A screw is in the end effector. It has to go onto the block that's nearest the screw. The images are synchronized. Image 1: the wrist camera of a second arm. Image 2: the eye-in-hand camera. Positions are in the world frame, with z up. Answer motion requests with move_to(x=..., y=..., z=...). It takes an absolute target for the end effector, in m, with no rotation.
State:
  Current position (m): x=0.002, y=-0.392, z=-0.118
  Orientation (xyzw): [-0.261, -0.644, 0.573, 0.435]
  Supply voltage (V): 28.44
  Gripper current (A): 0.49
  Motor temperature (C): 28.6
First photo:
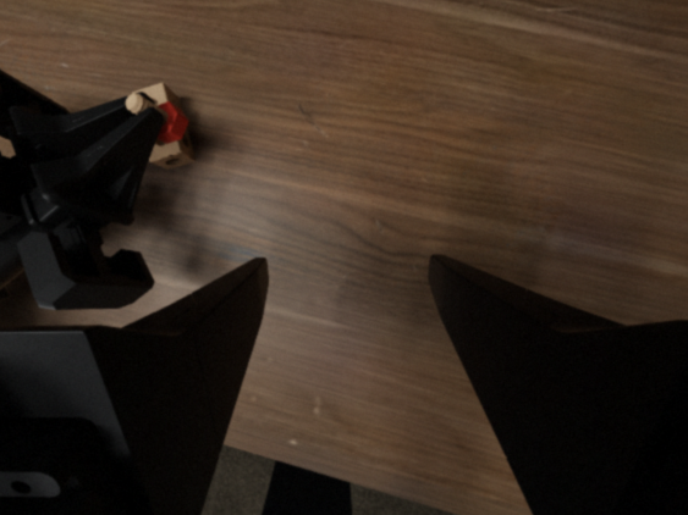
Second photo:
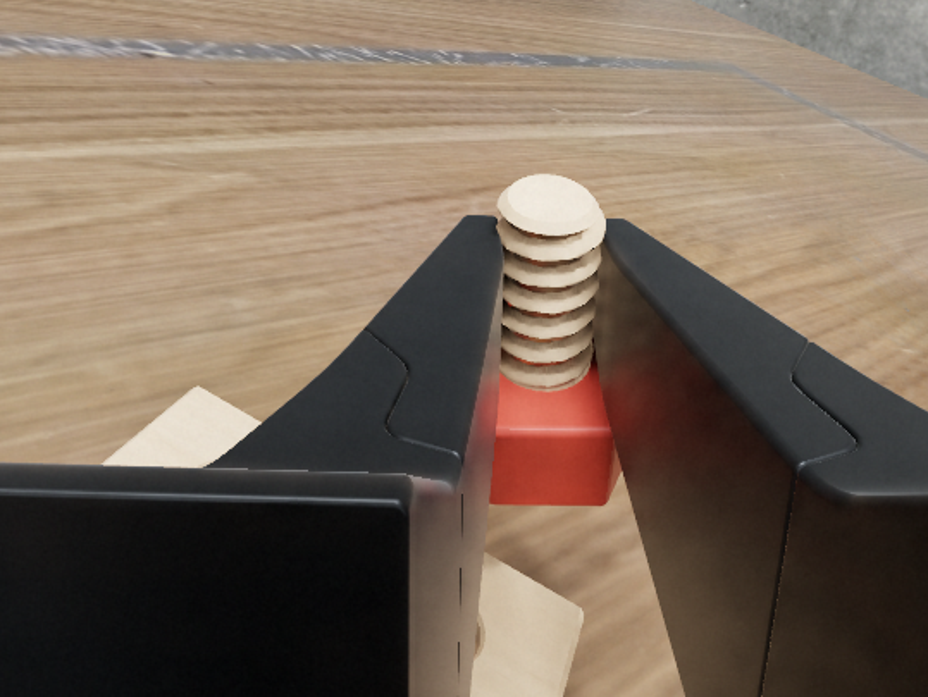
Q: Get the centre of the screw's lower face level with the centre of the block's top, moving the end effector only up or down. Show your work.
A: Now at x=0.002, y=-0.392, z=-0.118
Move by x=0.000, y=0.000, z=-0.015
x: 0.002 + 0.000 = 0.002
y: -0.392 + 0.000 = -0.392
z: -0.118 - 0.015 = -0.133
=> move_to(x=0.002, y=-0.392, z=-0.133)
